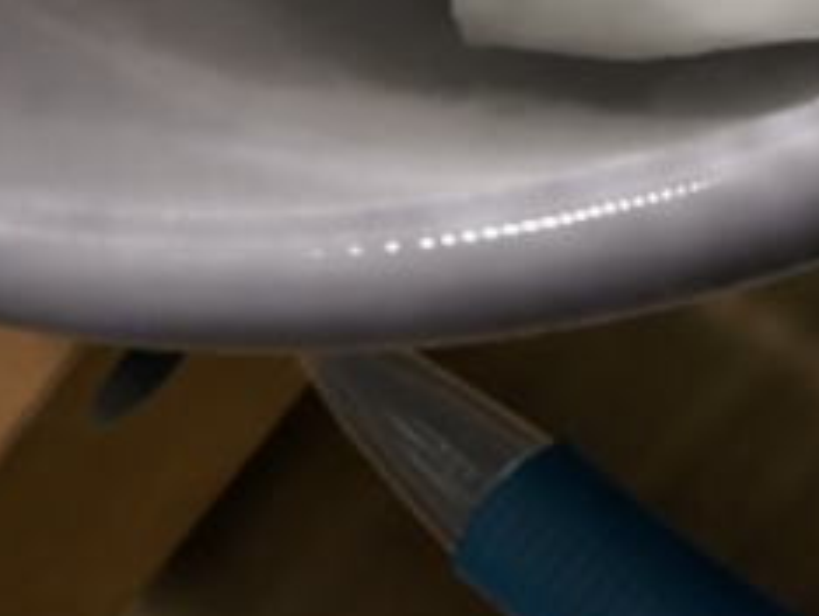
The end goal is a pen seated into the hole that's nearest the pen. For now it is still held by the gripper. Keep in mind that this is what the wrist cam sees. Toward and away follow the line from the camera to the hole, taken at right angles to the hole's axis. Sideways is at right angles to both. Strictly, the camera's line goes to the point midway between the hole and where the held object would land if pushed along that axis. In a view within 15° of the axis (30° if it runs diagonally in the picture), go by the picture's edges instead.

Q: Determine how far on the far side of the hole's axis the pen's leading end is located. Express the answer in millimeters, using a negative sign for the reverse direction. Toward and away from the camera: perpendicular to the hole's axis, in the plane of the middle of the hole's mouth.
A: 4.6

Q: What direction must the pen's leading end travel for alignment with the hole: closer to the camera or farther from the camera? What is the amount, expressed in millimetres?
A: Closer, 4.6 mm

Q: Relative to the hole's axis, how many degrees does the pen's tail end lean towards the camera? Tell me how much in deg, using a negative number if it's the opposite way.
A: 13

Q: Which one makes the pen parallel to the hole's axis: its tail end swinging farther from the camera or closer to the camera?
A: Farther
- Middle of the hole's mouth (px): (147, 365)
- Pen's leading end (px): (317, 335)
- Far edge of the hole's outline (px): (166, 379)
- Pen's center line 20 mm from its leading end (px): (546, 538)

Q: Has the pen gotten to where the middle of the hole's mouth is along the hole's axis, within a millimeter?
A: No
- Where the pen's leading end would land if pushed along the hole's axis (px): (255, 280)
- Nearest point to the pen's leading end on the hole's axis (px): (211, 424)
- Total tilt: 13 degrees
